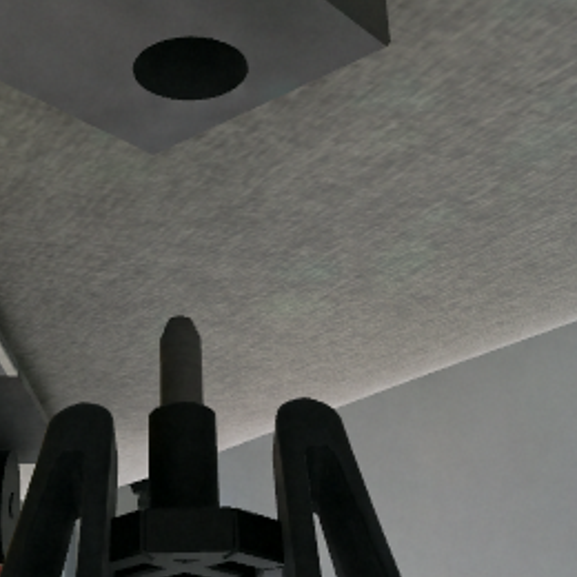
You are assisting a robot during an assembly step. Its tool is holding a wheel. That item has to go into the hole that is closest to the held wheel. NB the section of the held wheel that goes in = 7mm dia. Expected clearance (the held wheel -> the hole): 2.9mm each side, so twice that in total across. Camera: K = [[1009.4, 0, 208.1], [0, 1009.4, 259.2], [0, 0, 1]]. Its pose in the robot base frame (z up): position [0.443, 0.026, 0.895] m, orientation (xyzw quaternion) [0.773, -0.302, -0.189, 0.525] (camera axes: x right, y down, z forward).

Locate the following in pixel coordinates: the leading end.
[180, 319]

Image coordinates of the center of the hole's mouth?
[190, 70]

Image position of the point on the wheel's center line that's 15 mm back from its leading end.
[183, 450]

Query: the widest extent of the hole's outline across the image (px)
116

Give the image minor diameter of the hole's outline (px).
64

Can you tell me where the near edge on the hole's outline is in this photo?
[190, 36]

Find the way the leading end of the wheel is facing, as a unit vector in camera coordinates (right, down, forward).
[-0.03, -0.86, 0.51]

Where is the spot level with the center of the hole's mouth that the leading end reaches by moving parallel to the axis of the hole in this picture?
[177, 112]

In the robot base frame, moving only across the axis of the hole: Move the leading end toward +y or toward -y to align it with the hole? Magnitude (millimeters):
5.6 mm +y

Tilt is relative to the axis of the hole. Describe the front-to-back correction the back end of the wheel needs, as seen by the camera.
Leaning away from the camera

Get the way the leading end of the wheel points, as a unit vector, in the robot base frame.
[-0.10, -0.10, -0.99]

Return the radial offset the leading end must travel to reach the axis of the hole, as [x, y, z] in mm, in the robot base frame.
[7.3, 5.6, 0.0]

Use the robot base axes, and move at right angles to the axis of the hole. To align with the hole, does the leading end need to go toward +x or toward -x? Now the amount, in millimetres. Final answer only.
7.3 mm +x

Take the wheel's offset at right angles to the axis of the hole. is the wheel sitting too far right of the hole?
no

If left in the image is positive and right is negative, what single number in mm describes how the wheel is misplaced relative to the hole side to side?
+1.6 mm

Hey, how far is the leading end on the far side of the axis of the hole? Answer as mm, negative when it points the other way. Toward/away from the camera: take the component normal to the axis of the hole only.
9.1

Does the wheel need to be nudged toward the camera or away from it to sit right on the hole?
Toward it

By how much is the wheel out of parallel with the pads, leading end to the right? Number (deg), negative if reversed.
0
